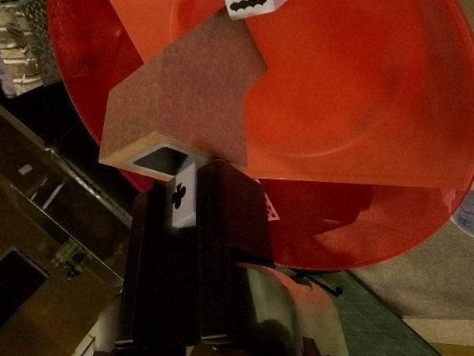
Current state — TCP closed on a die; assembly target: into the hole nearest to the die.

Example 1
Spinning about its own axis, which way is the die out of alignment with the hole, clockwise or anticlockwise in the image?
It's out anticlockwise.
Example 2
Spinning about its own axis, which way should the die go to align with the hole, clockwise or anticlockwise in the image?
It should go clockwise.
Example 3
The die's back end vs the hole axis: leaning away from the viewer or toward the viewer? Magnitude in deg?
toward, 12°
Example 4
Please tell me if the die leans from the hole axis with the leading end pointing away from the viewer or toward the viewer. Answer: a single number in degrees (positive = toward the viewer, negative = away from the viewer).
-12
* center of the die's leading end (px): [202, 179]
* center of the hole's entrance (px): [170, 163]
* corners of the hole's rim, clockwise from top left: [128, 162], [165, 146], [211, 163], [174, 176]
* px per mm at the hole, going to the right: 3.4
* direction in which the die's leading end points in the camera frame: [0.01, -0.78, 0.62]
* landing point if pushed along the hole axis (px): [202, 163]
